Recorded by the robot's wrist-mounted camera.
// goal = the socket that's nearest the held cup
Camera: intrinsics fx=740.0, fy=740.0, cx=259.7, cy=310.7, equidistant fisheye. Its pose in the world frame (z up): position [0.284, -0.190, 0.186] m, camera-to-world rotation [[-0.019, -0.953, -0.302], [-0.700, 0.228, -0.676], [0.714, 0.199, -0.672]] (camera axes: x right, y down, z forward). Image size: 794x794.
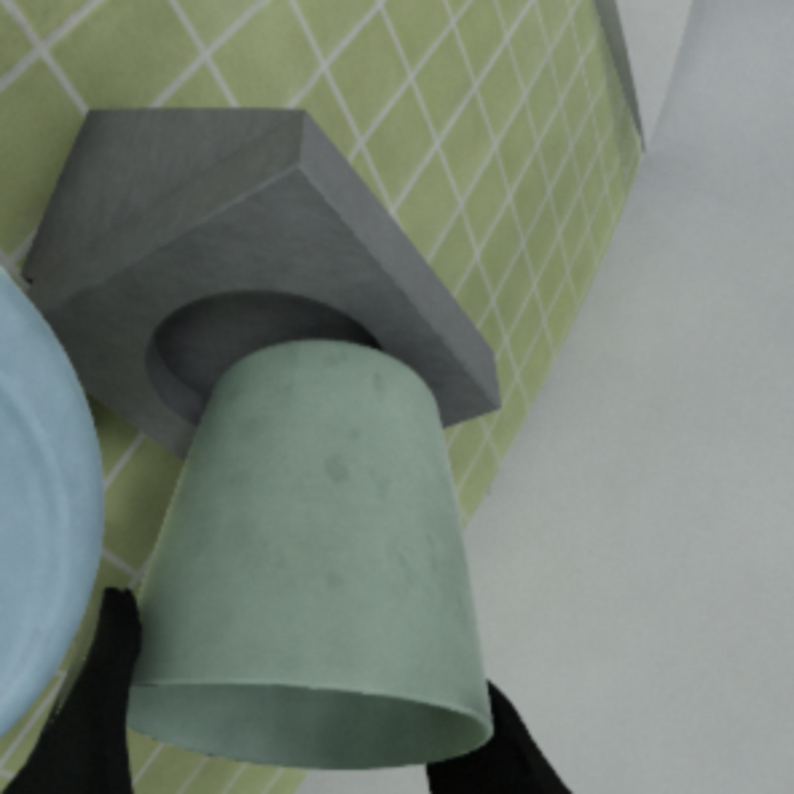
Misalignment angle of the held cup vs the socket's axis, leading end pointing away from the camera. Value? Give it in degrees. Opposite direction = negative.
1.0

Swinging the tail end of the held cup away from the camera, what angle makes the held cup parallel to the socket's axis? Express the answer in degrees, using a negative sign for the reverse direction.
1.0

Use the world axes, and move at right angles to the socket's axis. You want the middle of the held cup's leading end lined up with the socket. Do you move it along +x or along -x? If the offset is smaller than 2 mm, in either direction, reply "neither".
+x
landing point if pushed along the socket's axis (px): (324, 396)

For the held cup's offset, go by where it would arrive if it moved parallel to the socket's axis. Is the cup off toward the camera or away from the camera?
away from the camera

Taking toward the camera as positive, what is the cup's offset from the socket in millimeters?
-5.5 mm
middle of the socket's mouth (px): (266, 378)

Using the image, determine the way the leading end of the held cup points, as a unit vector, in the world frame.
[0.46, -0.71, -0.53]
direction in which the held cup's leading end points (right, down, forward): [0.11, -0.71, 0.70]
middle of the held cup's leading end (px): (323, 408)
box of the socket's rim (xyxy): [145, 290, 390, 446]
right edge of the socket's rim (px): (388, 388)

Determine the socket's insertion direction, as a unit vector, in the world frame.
[0.47, -0.70, -0.53]
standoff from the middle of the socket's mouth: 0.0036 m
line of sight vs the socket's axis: 51.6°
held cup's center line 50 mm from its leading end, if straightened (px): (311, 592)
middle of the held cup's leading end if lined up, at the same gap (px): (265, 389)

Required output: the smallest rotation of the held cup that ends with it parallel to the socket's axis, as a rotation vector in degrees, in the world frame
[0, 0, 1]
